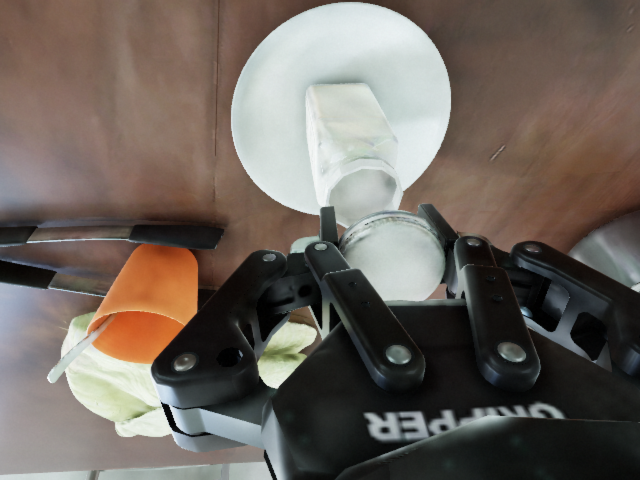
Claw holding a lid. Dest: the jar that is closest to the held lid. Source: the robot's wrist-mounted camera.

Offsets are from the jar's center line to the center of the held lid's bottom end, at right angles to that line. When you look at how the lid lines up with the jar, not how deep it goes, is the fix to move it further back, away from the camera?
No
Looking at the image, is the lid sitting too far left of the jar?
No
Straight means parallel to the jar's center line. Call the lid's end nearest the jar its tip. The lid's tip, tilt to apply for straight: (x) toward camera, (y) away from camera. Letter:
x
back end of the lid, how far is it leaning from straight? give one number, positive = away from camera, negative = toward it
-16°
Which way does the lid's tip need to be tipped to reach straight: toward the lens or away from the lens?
Toward the lens, by 16°.
